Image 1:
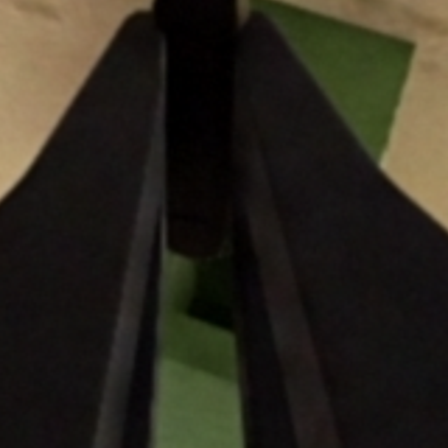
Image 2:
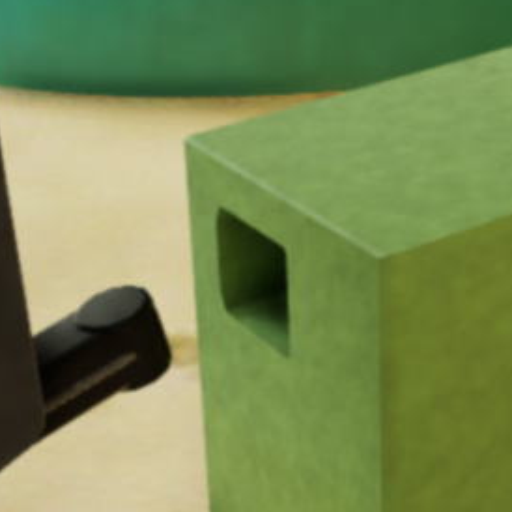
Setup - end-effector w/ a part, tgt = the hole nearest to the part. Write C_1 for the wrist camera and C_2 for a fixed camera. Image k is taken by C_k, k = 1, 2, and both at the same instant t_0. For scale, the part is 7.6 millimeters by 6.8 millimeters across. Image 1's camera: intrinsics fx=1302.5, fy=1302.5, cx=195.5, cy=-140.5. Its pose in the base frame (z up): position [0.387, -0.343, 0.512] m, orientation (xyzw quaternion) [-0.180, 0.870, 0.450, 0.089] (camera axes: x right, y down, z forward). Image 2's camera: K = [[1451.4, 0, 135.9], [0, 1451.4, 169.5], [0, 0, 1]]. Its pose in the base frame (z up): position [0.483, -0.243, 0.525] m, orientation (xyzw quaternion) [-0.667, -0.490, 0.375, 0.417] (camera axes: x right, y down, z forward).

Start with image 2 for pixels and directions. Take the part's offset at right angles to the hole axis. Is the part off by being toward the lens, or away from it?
Toward the lens, 3 mm.
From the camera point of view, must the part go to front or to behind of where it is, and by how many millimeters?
To behind, 3 mm
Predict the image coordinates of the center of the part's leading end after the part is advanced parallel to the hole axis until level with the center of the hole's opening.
(267, 279)
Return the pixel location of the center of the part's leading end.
(153, 317)
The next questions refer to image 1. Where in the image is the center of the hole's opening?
(230, 273)
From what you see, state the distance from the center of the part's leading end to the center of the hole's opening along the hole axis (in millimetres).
12
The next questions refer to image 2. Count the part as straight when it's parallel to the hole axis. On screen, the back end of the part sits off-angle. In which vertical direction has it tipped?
Down
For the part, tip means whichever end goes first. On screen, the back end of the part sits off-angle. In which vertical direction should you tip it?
Up
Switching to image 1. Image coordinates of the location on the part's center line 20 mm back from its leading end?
(201, 102)
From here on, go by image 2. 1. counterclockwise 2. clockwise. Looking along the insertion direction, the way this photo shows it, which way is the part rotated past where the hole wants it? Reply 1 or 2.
1
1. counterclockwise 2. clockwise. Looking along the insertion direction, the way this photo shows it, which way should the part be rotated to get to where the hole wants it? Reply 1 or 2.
2
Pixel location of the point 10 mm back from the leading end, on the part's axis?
(59, 373)
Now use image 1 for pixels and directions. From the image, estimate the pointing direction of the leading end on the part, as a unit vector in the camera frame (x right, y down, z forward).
[0.00, 0.76, 0.65]
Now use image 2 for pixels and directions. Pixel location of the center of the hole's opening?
(251, 280)
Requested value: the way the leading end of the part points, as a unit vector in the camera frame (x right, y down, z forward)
[0.81, -0.45, 0.38]
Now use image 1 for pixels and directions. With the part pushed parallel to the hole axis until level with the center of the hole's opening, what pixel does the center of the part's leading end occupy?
(201, 276)
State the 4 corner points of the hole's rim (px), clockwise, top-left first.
(194, 205), (301, 243), (268, 346), (156, 304)
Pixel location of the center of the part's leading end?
(202, 232)
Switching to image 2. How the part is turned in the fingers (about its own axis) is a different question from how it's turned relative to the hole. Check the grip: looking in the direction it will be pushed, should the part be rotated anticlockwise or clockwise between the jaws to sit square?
It should be rotated anticlockwise between the jaws.
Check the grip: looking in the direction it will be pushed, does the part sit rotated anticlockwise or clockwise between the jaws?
It sits rotated clockwise between the jaws.
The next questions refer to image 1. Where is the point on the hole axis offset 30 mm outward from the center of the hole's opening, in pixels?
(238, 151)
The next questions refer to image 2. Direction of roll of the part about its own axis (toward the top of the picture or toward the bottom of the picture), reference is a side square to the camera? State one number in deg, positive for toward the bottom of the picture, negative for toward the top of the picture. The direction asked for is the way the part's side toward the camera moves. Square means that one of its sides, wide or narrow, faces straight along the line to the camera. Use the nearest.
31
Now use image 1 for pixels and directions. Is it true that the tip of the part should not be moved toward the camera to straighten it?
Yes
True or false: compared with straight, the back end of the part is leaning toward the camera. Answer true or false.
false
